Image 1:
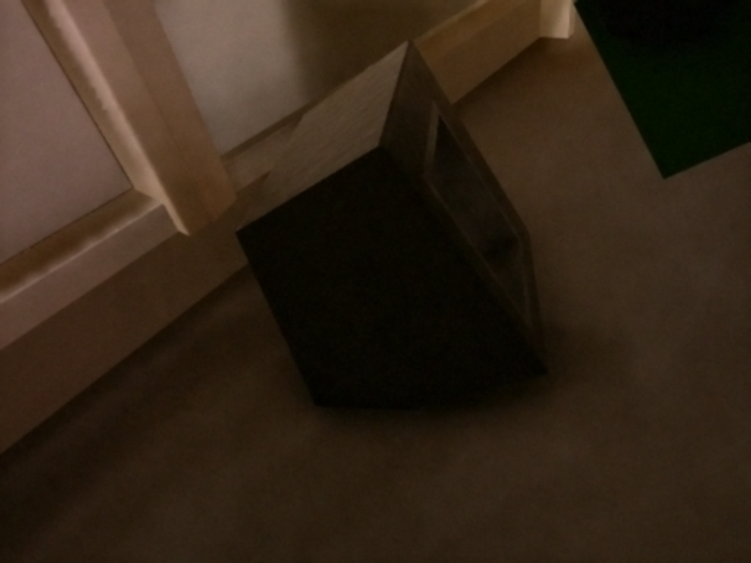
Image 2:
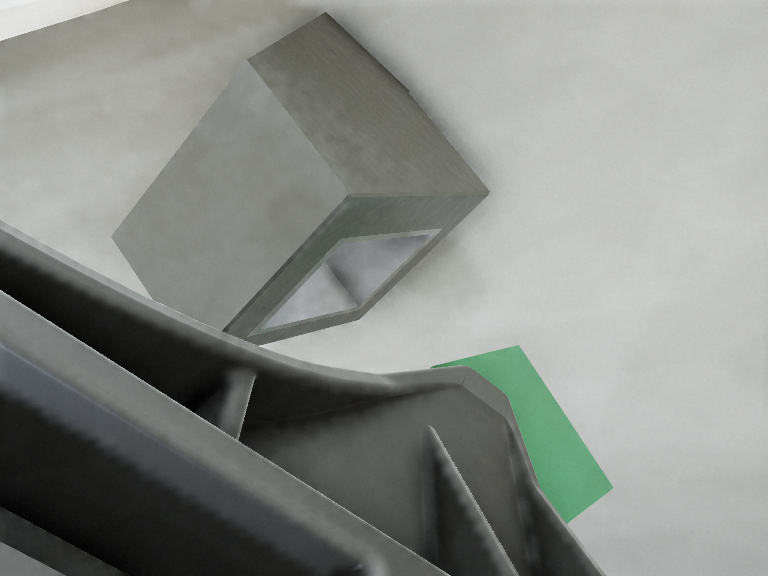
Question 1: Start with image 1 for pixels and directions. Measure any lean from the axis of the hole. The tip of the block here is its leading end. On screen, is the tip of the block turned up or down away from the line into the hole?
down
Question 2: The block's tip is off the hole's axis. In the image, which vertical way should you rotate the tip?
Up
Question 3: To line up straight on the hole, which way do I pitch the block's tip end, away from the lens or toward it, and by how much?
Toward the lens, 5°
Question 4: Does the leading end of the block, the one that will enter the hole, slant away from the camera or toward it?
away
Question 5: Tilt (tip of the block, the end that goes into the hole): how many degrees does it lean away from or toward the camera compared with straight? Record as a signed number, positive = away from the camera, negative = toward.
5°
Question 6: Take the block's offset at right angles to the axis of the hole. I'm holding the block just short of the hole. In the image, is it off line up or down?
up
